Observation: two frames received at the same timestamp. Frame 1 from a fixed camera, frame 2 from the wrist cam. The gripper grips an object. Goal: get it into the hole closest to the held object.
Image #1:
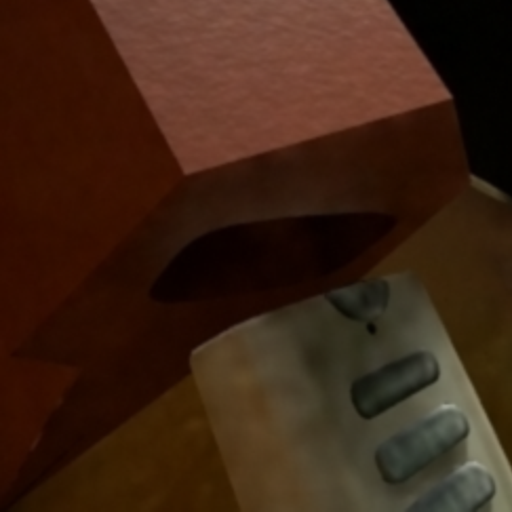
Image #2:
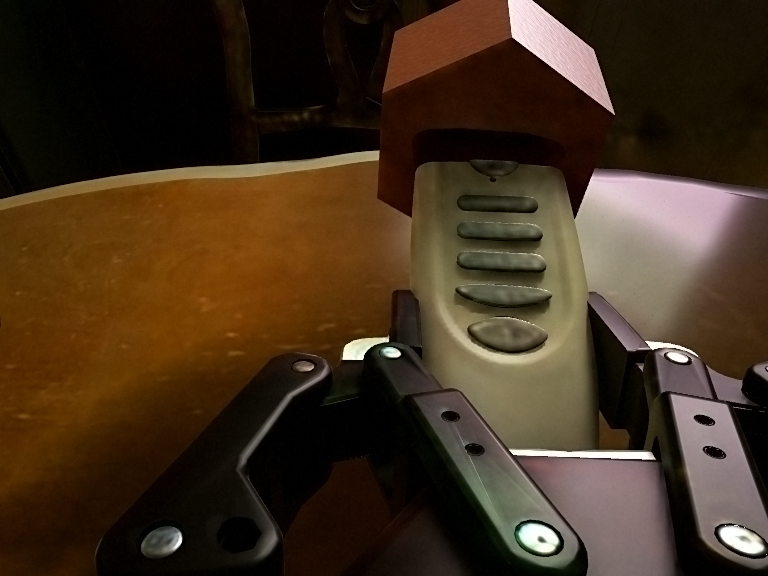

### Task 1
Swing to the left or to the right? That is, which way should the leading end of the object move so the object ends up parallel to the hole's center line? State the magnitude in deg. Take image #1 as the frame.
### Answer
6° left
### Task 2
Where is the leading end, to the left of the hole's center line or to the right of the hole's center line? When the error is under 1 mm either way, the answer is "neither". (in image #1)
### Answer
neither
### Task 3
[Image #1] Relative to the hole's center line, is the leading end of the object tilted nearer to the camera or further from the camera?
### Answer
Nearer
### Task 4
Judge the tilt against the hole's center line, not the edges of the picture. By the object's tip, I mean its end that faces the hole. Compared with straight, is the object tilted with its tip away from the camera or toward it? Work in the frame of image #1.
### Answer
It's tilted with its tip toward the camera.
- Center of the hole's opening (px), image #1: [286, 254]
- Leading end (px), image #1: [309, 304]
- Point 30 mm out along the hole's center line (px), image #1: [369, 403]
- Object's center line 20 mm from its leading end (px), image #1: [354, 412]
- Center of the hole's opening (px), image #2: [485, 161]
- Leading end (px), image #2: [486, 180]
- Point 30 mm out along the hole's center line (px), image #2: [487, 217]
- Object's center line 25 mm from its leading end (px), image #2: [490, 241]
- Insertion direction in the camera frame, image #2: [0.10, -0.73, 0.67]
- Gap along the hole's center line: 9.8 mm
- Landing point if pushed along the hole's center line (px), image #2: [485, 163]
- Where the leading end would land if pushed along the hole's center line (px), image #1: [283, 257]
